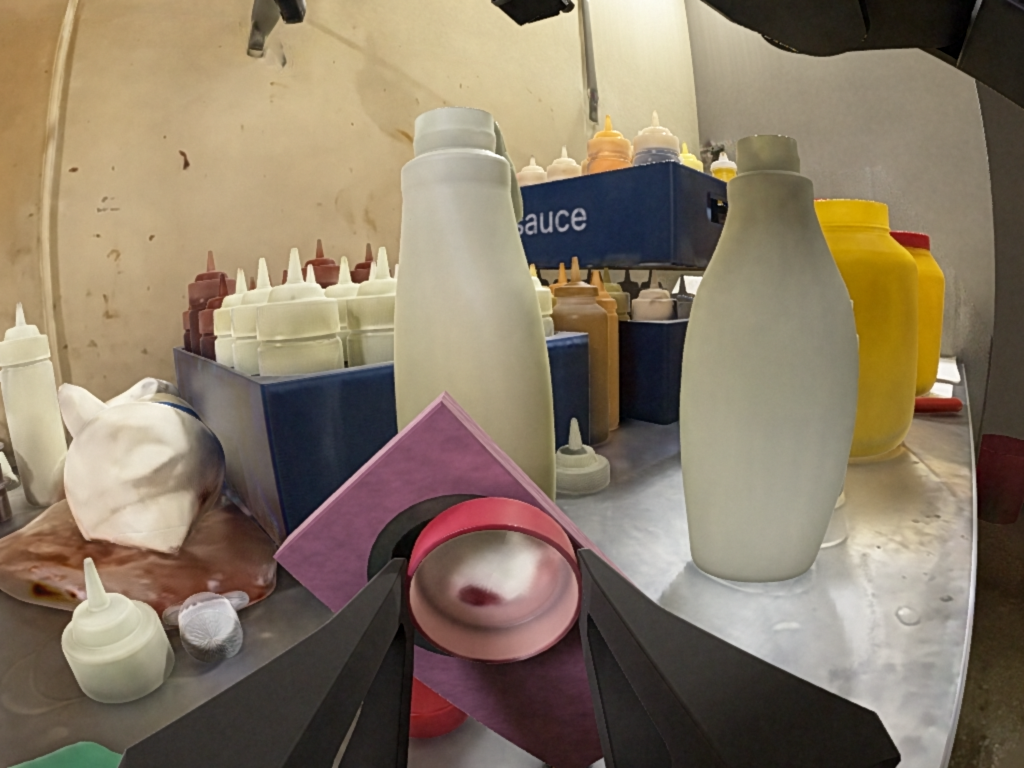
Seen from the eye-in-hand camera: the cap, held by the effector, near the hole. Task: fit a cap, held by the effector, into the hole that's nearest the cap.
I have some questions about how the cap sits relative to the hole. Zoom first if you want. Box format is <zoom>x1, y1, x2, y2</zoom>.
<zoom>310, 350, 700, 740</zoom>
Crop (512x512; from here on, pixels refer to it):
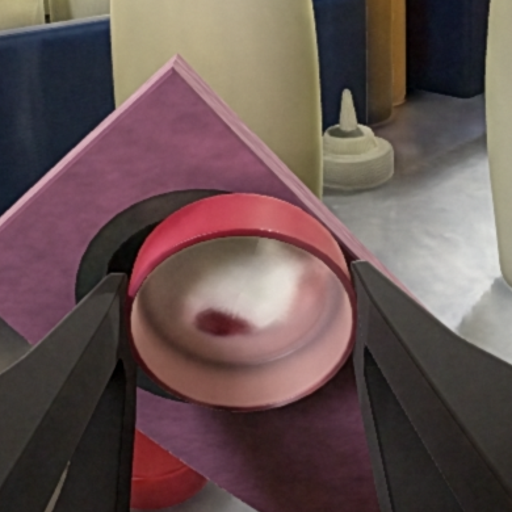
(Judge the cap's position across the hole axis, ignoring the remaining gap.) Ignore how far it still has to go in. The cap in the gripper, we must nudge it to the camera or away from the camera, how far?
Away from the camera, 8 mm.
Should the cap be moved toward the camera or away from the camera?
away from the camera
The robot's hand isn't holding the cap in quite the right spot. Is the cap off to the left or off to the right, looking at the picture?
It's off to the right.
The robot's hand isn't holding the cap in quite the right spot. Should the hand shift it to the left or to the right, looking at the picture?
It should shift it to the left.
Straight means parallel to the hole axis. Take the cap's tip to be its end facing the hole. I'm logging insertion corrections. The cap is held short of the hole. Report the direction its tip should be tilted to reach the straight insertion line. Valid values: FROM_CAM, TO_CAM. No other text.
FROM_CAM
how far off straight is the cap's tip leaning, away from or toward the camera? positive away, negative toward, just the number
-3.3°
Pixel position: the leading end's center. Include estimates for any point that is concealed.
[240, 282]
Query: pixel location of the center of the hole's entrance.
[204, 307]
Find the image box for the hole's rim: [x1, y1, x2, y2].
[100, 213, 310, 387]
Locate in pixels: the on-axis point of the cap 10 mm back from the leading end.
[241, 315]
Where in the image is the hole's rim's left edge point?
[99, 301]
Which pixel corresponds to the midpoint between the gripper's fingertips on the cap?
[240, 296]
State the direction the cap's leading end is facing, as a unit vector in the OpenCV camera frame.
[-0.05, -0.24, 0.97]
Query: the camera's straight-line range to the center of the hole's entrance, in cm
13.0 cm
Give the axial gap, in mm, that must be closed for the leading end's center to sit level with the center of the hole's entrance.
3 mm
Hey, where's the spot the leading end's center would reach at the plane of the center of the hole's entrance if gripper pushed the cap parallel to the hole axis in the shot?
[239, 272]
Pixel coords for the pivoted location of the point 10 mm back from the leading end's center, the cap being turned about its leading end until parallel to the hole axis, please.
[240, 312]
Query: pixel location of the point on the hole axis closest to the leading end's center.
[203, 317]
